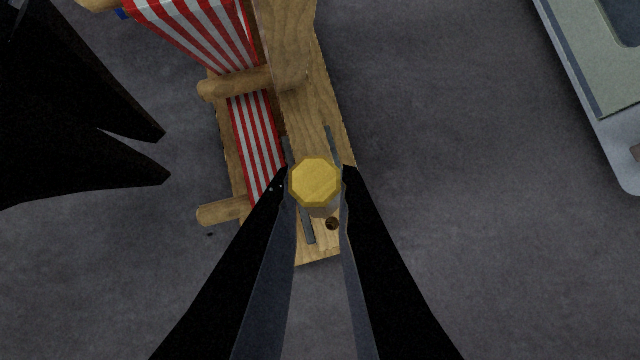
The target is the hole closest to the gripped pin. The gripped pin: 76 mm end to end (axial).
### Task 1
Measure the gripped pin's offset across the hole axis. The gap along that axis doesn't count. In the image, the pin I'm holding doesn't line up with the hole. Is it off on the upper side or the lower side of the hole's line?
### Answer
upper
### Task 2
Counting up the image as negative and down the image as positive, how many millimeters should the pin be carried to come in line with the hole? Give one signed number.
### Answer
+2.2 mm
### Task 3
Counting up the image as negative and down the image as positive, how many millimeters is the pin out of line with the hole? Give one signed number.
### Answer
-2.2 mm
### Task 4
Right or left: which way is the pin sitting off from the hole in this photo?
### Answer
left
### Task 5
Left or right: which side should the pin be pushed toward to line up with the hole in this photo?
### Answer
right
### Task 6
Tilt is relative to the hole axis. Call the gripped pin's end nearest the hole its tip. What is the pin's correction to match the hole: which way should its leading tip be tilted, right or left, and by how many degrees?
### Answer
Left, 4.0 degrees
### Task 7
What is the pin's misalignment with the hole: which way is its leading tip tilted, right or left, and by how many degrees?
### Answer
Right, 4.0 degrees
